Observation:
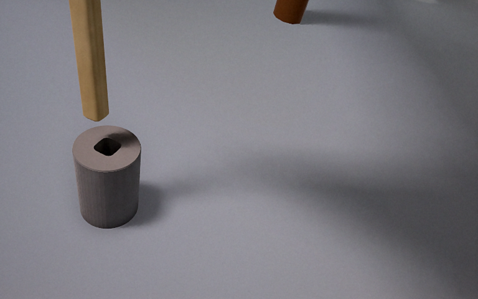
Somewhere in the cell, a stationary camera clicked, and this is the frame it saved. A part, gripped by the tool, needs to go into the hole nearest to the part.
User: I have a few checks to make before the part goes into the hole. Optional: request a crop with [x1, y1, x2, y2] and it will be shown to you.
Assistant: [30, 40, 160, 170]
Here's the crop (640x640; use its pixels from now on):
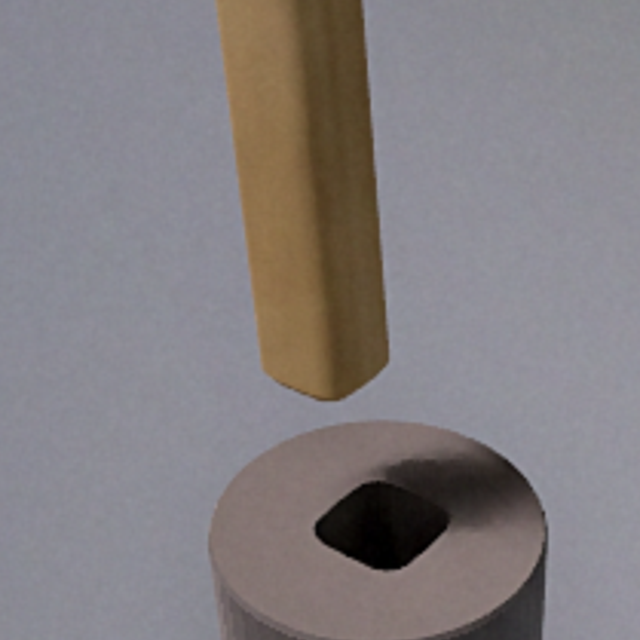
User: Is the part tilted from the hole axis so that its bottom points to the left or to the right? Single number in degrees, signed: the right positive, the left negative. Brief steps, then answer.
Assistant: Bottom at (327, 373)
20 mm back along its center line: (301, 111)
If it were straight, that would be at (311, 126)
The difference has a component of 10.4 px to the left
At about 17.34 px/mm, that's 10.4 / 17.34 = 0.6 mm
Its top leans asin(0.6 / 20) = 2° that way, so its bottom points to the right
=> +2
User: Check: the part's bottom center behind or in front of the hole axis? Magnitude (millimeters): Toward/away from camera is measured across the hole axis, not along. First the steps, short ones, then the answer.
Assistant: Bottom at (327, 373), hole at (382, 525)
Gap along the axis ≈ 12.3 mm
Pushed straight in, it lands at (335, 500)
Its miss has a component of 26.3 px away from the viewer
Scale that way ≈ 9.48 px/mm
Offset = 26.3 / 9.48 = 2.8 mm
=> 2.8 mm behind
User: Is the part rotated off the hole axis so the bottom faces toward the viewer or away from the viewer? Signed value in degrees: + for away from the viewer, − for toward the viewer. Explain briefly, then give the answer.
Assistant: If it were straight, the part would be seen about 50° from end-on
It's seen about 55° from end-on
Its top leans 55 - 50 = 5° away from the viewer, so its bottom points toward the viewer
=> -5
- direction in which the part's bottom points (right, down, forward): [-0.16, 0.76, 0.63]
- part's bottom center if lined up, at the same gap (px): (377, 399)
